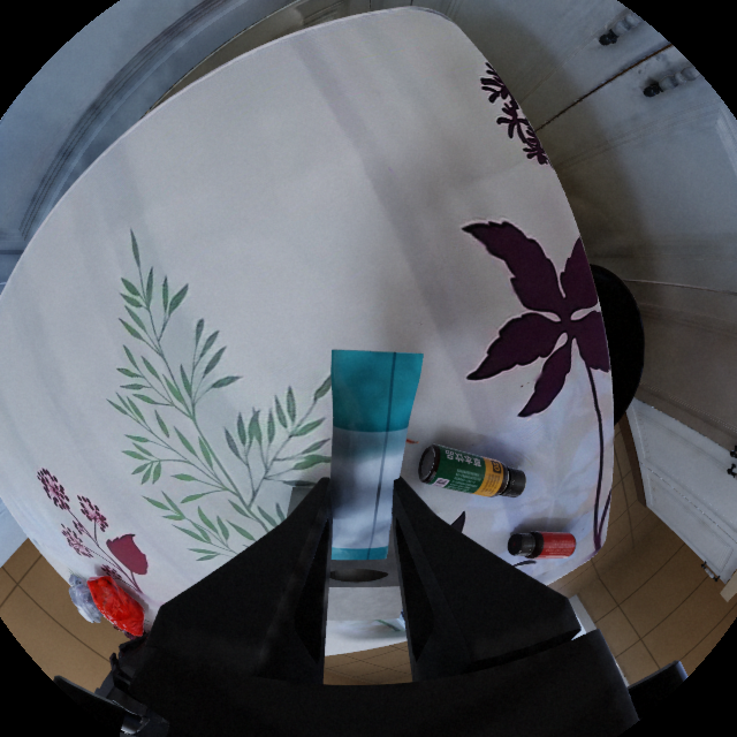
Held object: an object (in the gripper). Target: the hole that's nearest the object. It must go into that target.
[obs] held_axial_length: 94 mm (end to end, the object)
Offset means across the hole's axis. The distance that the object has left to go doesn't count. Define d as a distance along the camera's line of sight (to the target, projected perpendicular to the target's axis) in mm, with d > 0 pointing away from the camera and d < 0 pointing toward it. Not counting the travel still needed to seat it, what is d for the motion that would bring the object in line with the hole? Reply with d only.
3
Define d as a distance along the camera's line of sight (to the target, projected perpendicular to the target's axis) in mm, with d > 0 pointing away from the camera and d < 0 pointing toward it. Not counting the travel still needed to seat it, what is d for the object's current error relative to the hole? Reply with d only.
-3
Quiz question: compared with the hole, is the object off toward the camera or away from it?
Toward it
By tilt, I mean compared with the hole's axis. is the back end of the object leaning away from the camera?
no
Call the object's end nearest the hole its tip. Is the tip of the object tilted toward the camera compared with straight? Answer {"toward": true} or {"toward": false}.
{"toward": false}
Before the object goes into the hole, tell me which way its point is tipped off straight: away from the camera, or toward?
Away
